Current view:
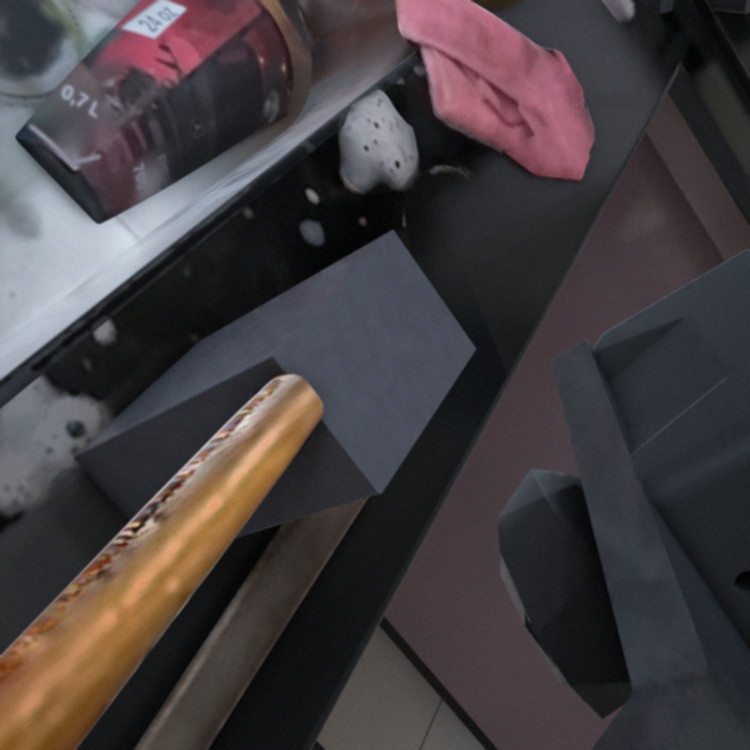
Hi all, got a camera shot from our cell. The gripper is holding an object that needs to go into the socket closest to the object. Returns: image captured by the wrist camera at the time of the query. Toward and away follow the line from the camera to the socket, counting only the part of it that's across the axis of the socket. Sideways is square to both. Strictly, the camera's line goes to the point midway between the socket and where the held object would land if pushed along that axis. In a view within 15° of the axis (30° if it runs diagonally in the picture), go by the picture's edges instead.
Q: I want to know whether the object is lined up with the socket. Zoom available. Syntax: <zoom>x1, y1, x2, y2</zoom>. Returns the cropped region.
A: <zoom>160, 260, 440, 540</zoom>
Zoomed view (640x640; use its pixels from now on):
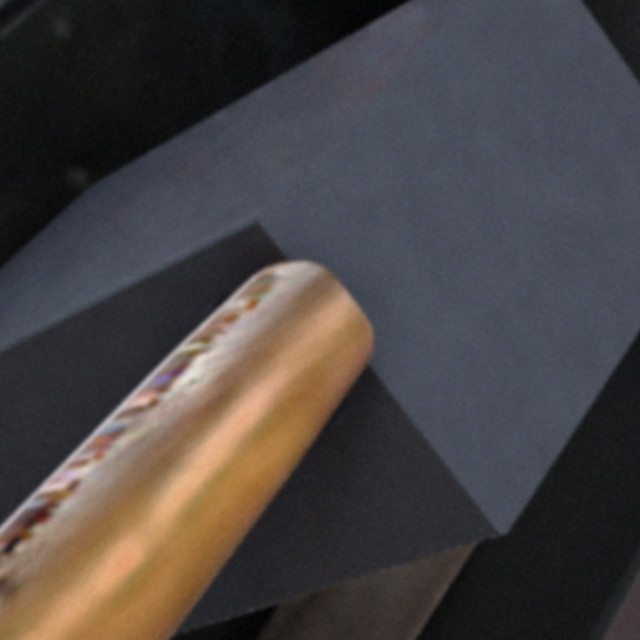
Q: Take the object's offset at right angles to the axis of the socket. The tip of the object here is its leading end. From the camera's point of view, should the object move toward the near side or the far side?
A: Toward the far side.
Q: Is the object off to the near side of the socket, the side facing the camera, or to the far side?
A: near
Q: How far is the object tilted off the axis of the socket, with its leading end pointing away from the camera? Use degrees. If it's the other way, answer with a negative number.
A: -1
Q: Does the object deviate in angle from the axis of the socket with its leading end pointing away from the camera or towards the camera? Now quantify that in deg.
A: 1° towards
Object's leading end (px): (321, 306)
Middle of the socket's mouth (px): (274, 364)
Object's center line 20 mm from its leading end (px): (186, 465)
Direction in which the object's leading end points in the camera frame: [0.44, -0.57, 0.70]
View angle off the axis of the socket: 51°
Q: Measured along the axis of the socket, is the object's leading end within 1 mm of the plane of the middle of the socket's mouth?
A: Yes
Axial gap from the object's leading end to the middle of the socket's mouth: 0 mm
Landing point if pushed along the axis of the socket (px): (322, 305)
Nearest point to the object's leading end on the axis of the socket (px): (272, 365)
